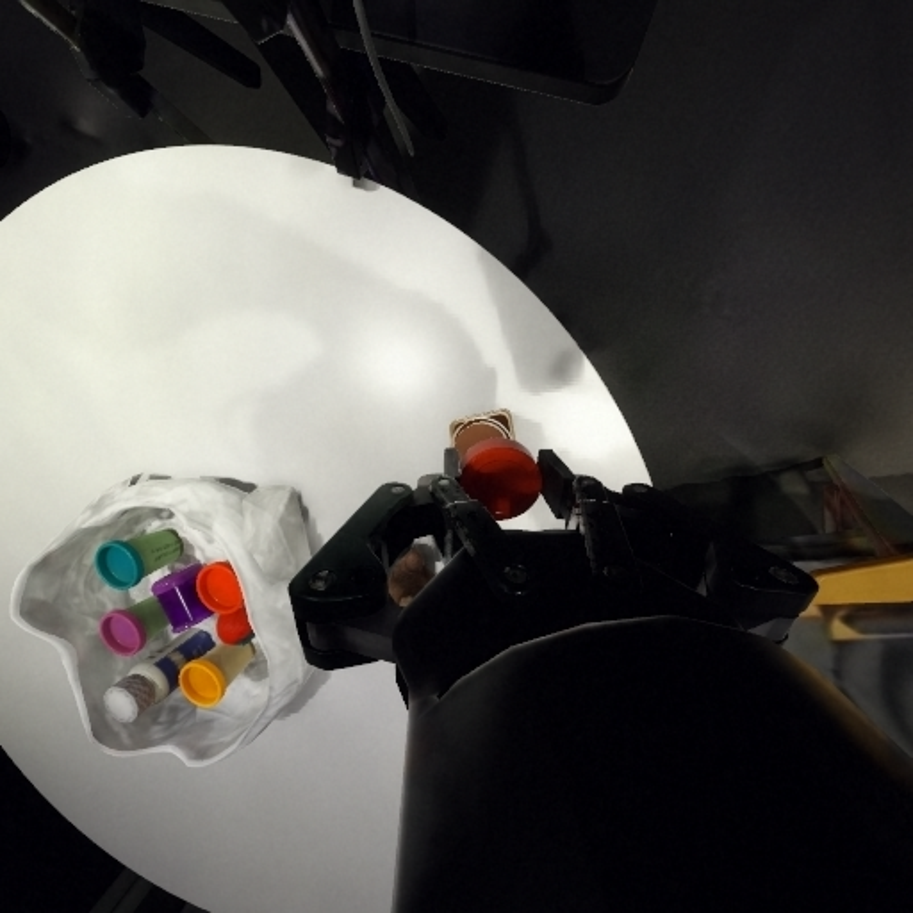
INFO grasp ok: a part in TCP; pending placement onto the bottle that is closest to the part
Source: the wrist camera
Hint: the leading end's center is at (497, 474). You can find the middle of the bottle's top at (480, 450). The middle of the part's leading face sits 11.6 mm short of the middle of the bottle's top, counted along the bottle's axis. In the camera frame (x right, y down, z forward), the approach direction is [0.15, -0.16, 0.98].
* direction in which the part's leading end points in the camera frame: [-0.02, -0.41, 0.91]
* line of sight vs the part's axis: 29 degrees
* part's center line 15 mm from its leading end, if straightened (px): (496, 480)
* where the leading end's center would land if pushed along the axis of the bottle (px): (497, 469)
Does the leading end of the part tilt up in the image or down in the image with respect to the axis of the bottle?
up
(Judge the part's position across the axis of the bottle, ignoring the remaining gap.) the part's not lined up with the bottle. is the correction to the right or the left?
to the left
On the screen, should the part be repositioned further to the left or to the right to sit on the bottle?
It should be repositioned further to the left.
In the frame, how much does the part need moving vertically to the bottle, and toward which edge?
12 mm, toward the top edge
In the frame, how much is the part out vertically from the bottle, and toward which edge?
12 mm, toward the bottom edge
